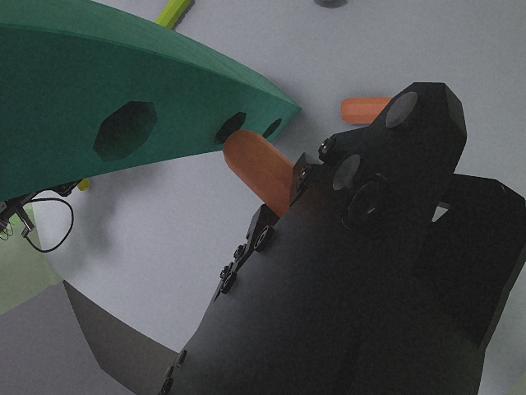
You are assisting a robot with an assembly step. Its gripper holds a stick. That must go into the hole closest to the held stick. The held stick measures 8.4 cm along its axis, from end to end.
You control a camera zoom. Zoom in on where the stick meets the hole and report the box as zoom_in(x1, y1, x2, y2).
zoom_in(160, 80, 300, 220)
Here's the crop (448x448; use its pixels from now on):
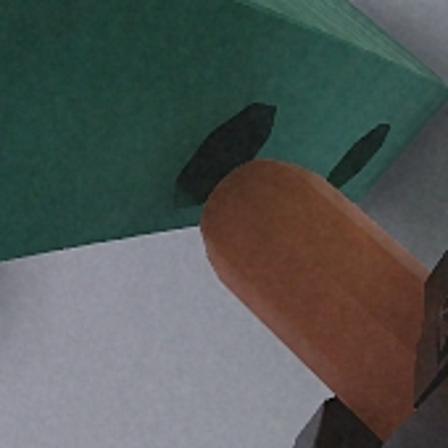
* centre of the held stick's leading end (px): [236, 197]
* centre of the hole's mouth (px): [225, 156]
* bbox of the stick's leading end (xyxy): [194, 153, 277, 240]
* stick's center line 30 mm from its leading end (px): [389, 338]
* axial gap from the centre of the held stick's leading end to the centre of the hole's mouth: 7 mm
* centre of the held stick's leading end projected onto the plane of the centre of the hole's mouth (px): [203, 166]
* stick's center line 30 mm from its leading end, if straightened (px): [390, 346]
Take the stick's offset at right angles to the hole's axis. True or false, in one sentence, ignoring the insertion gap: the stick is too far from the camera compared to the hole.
False, it is not too far from the camera.
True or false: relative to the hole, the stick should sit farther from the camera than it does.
True
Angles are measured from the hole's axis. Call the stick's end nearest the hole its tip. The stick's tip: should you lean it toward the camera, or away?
toward
